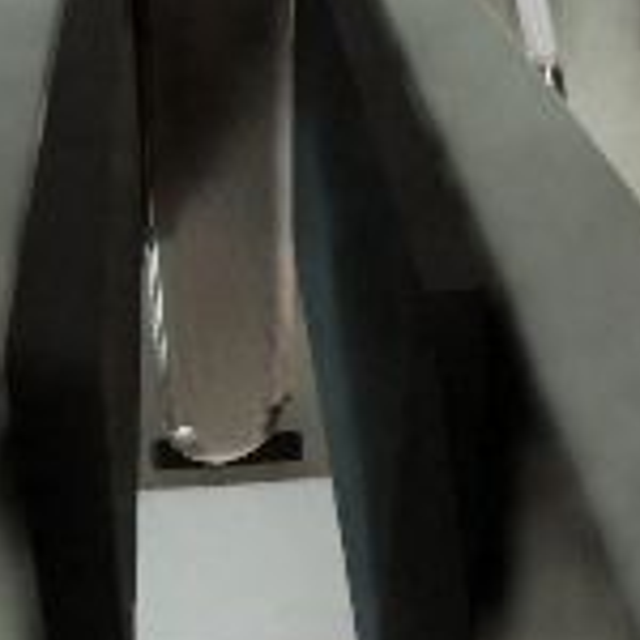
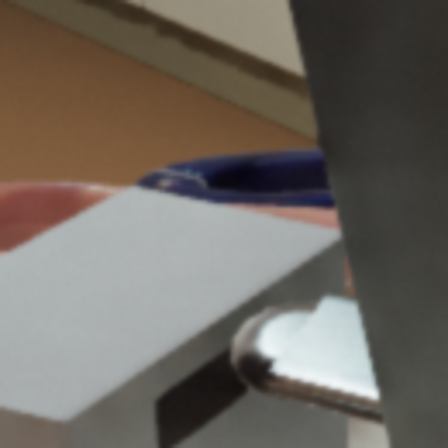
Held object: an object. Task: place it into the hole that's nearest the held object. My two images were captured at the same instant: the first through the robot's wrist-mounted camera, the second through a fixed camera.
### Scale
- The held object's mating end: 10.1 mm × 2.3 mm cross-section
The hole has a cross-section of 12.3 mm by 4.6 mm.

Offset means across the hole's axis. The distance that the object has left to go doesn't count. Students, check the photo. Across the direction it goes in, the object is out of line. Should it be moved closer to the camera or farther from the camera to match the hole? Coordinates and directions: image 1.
Farther
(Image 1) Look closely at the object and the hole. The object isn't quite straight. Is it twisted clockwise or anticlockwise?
anticlockwise
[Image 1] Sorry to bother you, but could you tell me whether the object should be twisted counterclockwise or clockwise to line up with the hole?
Clockwise
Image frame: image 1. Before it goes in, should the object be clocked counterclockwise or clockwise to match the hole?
clockwise
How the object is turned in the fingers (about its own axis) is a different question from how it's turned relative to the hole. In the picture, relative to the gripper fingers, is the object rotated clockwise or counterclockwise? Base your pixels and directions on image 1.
It's rotated counterclockwise.
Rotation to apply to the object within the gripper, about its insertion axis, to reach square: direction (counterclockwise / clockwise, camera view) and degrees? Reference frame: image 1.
clockwise, 18°
